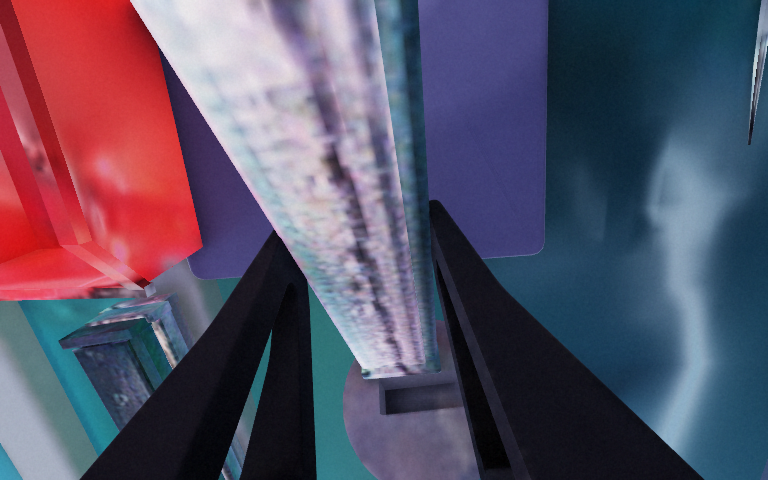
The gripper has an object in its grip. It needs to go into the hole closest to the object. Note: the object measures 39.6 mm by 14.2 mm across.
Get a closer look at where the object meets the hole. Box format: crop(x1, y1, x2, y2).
crop(280, 130, 630, 480)
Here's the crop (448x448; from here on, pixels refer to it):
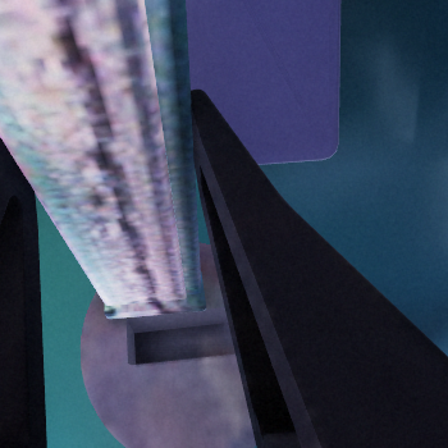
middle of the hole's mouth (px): [181, 335]
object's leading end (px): [155, 297]
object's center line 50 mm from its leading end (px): [137, 244]
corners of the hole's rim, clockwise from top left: [126, 318], [232, 306], [242, 353], [127, 365]
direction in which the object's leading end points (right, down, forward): [0.15, 0.63, 0.76]
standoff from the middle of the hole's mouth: 1.2 mm
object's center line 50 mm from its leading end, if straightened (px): [133, 237]
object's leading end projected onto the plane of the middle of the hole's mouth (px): [155, 298]
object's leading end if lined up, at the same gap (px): [181, 334]

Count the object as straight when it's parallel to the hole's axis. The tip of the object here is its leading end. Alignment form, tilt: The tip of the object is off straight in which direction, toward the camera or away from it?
The tip is off straight by 3° away from the camera.

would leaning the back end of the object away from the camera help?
yes

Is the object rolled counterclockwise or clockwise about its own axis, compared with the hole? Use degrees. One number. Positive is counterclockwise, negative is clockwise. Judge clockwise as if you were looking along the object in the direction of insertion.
-1

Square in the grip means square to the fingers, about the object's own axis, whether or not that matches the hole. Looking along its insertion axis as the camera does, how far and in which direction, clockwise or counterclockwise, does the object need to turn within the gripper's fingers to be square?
It needs to turn 2° counterclockwise in the fingers.

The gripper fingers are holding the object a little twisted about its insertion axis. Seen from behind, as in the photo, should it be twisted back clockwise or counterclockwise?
Counterclockwise

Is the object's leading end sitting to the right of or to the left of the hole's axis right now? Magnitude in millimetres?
left, 5.1 mm

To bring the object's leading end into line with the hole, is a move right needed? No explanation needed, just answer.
yes

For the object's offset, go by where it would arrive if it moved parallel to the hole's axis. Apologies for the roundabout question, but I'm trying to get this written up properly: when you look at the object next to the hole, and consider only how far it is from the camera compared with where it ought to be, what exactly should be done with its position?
Move it closer to the camera
